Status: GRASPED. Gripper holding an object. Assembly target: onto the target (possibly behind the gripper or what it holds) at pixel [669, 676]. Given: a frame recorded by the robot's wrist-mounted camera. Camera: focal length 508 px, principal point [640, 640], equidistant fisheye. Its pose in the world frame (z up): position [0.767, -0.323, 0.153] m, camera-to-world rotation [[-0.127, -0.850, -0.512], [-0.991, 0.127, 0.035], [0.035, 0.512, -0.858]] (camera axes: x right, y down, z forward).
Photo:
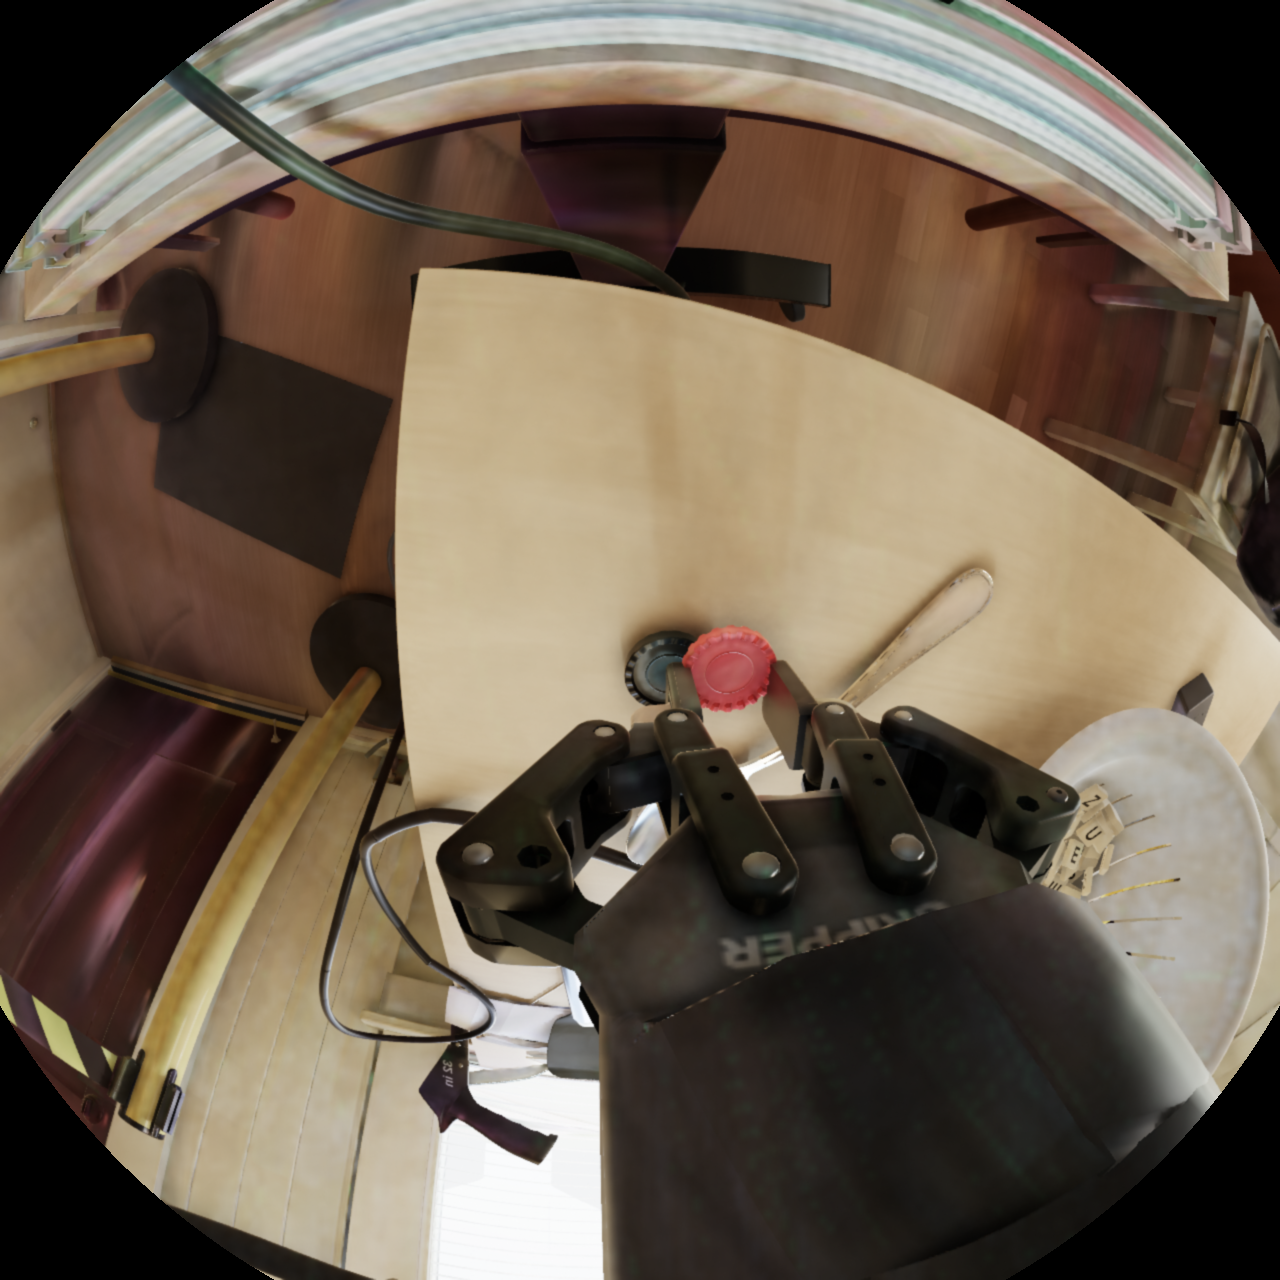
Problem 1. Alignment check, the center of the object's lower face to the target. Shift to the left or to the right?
Left

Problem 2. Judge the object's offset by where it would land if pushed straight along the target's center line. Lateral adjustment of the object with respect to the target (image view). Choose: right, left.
Left

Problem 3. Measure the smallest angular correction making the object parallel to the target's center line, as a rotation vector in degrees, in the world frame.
[-1, 0, 0]

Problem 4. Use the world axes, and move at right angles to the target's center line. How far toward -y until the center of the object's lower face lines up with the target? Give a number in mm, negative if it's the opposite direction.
-19.6

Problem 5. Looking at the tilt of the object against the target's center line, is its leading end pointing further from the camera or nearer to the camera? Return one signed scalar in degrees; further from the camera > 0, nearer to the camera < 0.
0

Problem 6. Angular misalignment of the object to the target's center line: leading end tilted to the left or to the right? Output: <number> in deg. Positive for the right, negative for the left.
-1

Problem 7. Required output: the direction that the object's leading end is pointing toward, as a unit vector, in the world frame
[0.00, 0.01, -1.00]

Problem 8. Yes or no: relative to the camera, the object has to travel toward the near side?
No

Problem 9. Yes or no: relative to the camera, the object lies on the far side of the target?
No

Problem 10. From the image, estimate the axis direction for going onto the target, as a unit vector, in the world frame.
[0.00, 0.00, -1.00]
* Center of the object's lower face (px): [727, 666]
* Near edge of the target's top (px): [659, 638]
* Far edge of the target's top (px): [678, 710]
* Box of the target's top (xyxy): [624, 637, 714, 712]
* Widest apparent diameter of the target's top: 90 px
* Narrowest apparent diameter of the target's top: 74 px
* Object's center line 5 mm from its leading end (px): [730, 674]
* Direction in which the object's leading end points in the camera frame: [-0.05, -0.51, 0.86]
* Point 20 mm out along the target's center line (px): [674, 712]
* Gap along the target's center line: 7.5 mm
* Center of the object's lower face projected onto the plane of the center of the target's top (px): [723, 654]
